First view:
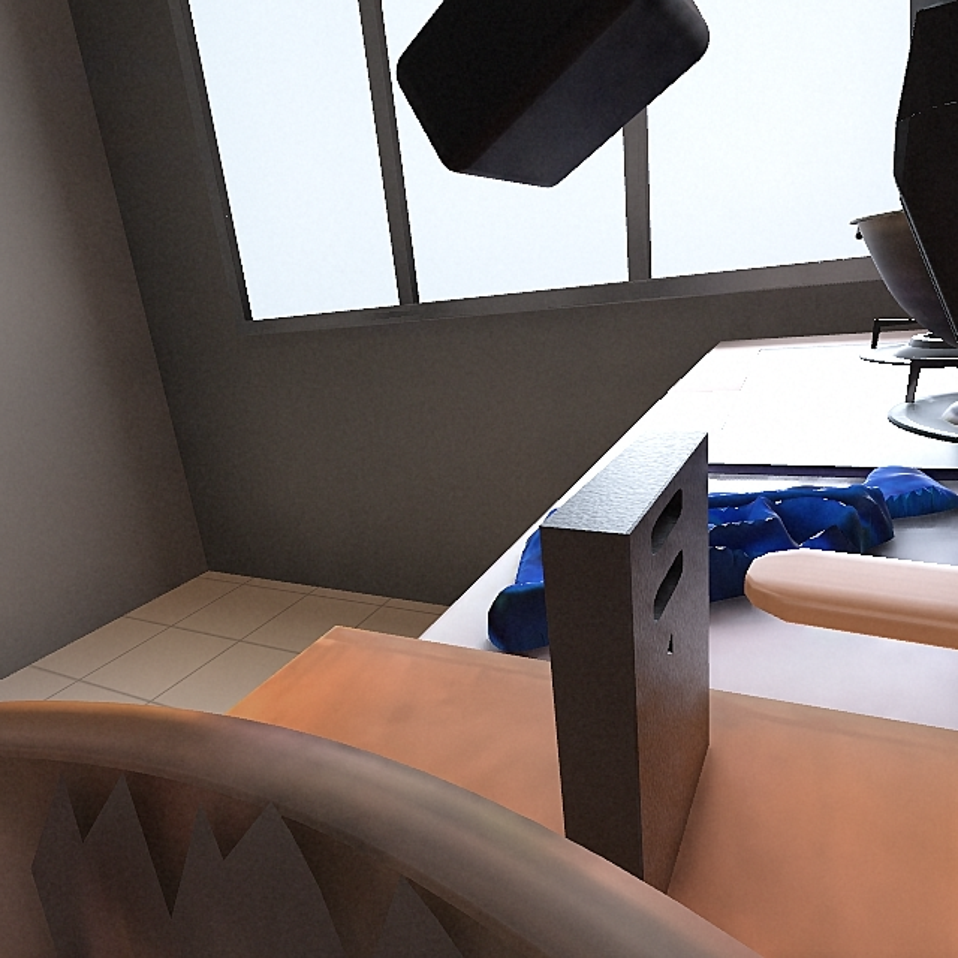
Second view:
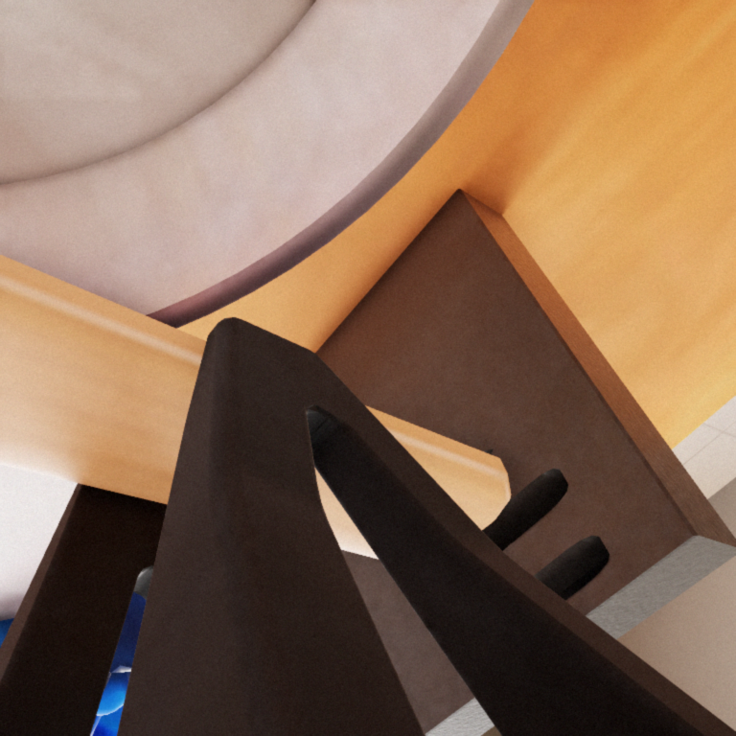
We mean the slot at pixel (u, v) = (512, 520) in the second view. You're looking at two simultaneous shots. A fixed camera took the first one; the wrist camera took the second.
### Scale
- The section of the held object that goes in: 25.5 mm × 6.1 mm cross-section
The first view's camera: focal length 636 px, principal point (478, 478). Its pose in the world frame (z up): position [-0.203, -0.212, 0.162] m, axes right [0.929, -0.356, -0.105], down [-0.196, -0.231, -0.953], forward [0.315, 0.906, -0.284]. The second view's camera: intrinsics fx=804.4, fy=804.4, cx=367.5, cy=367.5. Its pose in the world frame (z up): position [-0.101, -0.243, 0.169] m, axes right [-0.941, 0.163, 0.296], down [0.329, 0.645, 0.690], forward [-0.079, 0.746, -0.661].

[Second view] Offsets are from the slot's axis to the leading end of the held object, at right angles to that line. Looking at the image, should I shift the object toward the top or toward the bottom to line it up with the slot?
Shift it toward the top of the image.
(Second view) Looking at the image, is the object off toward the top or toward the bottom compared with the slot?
It's off toward the bottom of the image.
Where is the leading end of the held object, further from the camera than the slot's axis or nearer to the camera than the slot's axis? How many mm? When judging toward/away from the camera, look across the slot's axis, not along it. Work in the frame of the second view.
Nearer, 5.2 mm
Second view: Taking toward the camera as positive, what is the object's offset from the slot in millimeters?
5.2 mm
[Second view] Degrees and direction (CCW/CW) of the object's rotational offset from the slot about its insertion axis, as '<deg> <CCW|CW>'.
2.0 CW
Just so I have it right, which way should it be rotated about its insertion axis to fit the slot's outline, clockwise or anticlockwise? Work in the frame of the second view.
Anticlockwise
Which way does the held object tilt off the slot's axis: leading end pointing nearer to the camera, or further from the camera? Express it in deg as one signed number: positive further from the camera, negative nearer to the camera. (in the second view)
3.7
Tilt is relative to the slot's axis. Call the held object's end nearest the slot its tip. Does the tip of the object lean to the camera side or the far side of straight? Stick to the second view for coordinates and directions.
It leans to the far side, by 3.7°.
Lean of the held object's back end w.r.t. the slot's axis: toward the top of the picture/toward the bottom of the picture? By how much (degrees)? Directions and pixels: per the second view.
Up, 1.1°
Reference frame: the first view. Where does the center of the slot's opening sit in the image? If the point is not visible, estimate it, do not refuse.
(669, 584)
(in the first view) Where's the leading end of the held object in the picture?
(749, 576)
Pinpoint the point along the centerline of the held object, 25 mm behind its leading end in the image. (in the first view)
(906, 593)
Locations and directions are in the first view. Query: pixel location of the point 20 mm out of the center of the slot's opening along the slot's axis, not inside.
(774, 597)
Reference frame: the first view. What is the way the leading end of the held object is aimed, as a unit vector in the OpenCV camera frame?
[-0.84, -0.04, 0.55]
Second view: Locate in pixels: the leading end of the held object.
(475, 521)
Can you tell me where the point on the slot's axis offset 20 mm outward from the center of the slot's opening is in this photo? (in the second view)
(437, 501)
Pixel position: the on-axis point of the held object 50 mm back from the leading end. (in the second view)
(234, 453)
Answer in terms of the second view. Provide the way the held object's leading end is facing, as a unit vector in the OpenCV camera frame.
[0.68, 0.30, 0.67]
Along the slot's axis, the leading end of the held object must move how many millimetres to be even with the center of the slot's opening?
15.7 mm
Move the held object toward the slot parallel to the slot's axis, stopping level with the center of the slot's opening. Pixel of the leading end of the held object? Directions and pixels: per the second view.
(532, 536)
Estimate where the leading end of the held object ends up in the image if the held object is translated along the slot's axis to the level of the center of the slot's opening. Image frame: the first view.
(666, 566)
